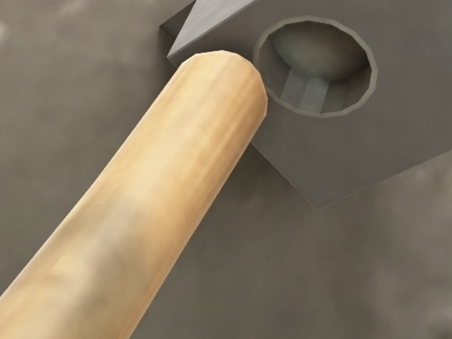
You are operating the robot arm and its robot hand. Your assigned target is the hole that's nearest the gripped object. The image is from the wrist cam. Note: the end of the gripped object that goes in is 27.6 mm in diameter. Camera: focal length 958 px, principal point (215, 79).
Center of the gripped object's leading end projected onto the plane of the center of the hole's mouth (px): (231, 75)
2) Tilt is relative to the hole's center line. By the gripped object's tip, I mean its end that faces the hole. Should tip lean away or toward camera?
toward
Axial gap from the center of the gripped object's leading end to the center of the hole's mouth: 4.3 mm
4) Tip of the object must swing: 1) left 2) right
1
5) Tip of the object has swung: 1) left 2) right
2
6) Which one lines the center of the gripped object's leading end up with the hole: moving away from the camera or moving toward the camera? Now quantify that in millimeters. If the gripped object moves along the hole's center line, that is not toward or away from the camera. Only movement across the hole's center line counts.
Toward, 13.1 mm
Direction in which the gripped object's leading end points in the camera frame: [0.31, -0.49, 0.81]
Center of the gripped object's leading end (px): (227, 84)
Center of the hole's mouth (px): (314, 68)
